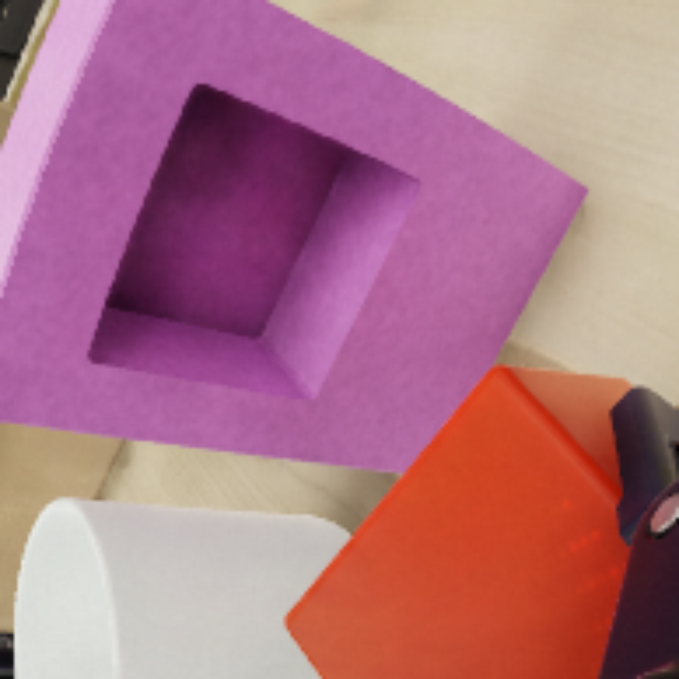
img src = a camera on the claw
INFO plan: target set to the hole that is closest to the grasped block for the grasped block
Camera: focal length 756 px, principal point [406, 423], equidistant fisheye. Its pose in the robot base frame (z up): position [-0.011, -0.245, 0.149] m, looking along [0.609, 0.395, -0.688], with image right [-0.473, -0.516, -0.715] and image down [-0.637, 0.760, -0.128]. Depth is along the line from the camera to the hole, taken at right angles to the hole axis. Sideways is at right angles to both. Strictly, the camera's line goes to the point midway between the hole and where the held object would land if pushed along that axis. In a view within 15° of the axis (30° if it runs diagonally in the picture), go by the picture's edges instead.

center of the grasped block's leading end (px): [465, 486]
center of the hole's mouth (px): [260, 263]
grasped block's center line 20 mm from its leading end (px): [546, 580]
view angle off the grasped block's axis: 73 deg
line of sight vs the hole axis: 33 deg
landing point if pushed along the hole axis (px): [310, 331]
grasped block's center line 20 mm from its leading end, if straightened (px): [545, 565]
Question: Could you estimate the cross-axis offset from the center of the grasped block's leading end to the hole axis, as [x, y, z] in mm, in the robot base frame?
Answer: [1.4, -10.8, 17.9]
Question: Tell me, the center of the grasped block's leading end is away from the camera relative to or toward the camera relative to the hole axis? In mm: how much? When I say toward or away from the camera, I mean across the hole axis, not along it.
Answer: 20.8 mm away
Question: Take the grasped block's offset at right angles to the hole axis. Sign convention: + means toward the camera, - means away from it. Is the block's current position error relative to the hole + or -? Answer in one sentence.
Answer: The error is -.
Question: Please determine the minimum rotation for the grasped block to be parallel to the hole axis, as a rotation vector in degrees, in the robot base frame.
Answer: [-2, 14, 11]
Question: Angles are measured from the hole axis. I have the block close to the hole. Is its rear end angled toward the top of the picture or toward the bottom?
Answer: Bottom
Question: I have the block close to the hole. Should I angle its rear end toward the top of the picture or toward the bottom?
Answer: Top
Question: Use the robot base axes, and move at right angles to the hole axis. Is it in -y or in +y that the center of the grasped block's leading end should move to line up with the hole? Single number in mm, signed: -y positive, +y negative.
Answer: 10.8
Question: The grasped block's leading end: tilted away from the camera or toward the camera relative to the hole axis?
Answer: toward
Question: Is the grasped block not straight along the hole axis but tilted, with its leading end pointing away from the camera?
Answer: no
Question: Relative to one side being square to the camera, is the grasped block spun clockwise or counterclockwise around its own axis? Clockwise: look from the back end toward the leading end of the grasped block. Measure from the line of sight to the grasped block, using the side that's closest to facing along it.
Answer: counterclockwise
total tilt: 18 deg
